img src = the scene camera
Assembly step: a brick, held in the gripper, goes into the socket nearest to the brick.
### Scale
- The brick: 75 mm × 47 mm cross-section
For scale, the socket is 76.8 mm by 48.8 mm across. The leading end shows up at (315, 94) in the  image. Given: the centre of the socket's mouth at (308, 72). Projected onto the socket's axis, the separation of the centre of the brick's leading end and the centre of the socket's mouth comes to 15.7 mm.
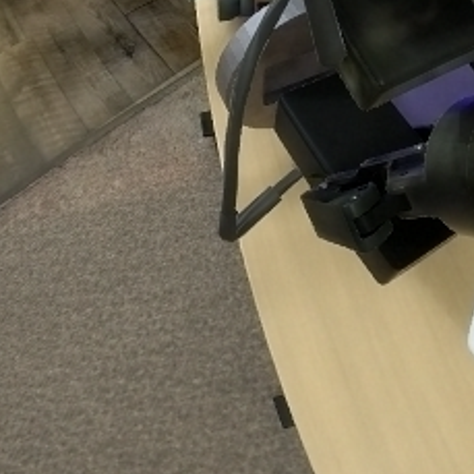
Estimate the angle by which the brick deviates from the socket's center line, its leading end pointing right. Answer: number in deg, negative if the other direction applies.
-1.2

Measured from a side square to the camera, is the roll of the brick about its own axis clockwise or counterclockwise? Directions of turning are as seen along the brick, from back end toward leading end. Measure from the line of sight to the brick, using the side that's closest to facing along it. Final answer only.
clockwise

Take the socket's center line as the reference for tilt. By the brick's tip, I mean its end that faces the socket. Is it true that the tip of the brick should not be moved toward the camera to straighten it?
Yes

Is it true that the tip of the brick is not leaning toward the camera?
No

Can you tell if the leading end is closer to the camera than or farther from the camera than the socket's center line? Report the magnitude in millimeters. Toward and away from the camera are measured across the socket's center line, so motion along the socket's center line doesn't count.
Can't tell exactly from this view: somewhere between 2.0 mm closer and 11.0 mm farther. A closer look or another angle would help.

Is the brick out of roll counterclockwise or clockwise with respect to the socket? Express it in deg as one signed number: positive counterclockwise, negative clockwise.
-2.6
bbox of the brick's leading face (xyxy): [272, 61, 360, 126]
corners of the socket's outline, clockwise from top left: (264, 67), (356, 36), (346, 75), (263, 107)
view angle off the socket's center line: 59.0°
